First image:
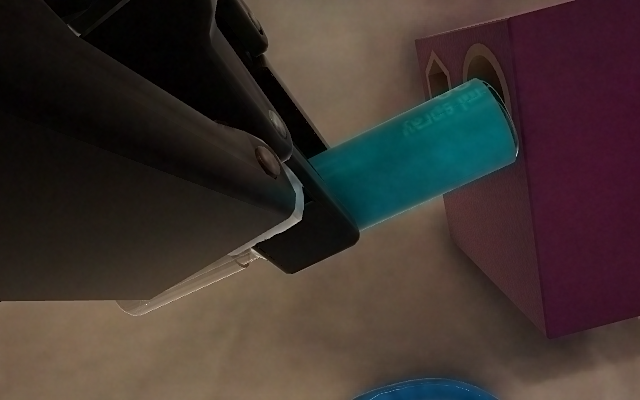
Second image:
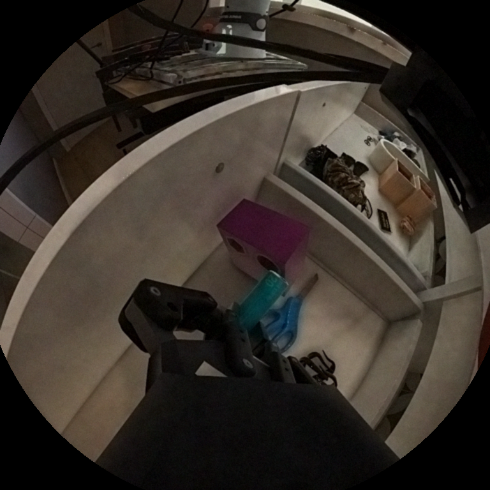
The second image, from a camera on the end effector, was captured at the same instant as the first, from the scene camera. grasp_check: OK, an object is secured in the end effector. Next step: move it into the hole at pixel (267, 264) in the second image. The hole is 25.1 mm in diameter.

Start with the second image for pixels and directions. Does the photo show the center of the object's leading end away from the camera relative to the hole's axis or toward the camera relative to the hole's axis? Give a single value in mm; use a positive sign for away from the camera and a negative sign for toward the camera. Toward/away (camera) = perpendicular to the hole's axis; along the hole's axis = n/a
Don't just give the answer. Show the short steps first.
The second image: leading end at (279, 276), hole at (267, 264)
The first image: leading end at (500, 117), hole at (484, 99)
Let g be the gap along the axis, d the offset away from the second image's camera, and s the offset to the right in the second image
s ≈ 16.2 mm
In the second image it looks 2.0 mm out along the axis: 0.94 g + 0.34 d - 0.02 s = 2.0
In the first image it looks 5.2 mm across the axis (down is positive): 0.89 d + 0.45 s = 5.2
Solving: g = 3.3 mm, d = -2.3 mm
Answer: -2.3
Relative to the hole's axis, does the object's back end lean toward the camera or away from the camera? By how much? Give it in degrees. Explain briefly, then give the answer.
If it were straight, the object would be seen about 71° from end-on
It's seen about 84° from end-on
Its back end leans 84 - 71 = 13° away from the camera, so its leading end points toward the camera
Answer: Away, 13°
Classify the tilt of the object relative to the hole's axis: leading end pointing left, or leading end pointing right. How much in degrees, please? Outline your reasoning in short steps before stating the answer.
Leading end at (279, 276)
50 mm back along its center line: (244, 318)
If it were straight, that would be at (246, 320)
The difference has a component of 1.9 px left
At about 1.12 px/mm, that's 1.9 / 1.12 = 1.7 mm
Its back end leans asin(1.7 / 50) = 2° that way, so its leading end points right
Answer: Right, 2°
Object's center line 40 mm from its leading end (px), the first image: (356, 184)
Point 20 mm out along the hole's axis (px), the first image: (416, 117)
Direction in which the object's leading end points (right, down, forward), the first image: [0.89, -0.42, -0.16]
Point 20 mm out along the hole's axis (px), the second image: (254, 280)
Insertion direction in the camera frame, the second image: [0.62, -0.70, 0.35]
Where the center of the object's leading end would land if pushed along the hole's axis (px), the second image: (281, 274)
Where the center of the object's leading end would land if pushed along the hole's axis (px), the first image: (512, 114)
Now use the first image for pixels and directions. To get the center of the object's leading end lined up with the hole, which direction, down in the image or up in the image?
Up
